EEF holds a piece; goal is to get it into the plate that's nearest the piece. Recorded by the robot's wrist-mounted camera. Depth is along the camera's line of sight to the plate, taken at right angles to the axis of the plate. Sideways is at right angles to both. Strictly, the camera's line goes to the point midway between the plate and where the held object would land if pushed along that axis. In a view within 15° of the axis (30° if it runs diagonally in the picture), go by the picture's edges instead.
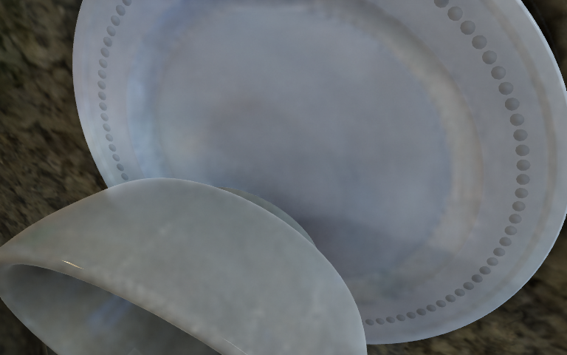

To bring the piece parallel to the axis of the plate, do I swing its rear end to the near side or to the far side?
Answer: Near side
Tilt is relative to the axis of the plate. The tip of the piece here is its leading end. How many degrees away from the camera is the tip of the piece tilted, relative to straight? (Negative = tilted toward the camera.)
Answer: -10°
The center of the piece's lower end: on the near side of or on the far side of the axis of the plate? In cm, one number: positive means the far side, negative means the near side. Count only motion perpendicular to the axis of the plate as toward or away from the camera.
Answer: 3.29
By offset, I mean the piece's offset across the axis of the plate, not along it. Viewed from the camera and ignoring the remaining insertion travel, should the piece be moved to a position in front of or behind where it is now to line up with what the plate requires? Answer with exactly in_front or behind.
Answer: in_front
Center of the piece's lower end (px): (251, 241)
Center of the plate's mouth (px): (292, 172)
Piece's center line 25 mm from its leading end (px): (221, 291)
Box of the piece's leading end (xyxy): [186, 185, 322, 288]
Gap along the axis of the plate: 1.10 cm
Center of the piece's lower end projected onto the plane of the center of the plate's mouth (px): (262, 224)
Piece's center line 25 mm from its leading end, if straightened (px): (222, 285)
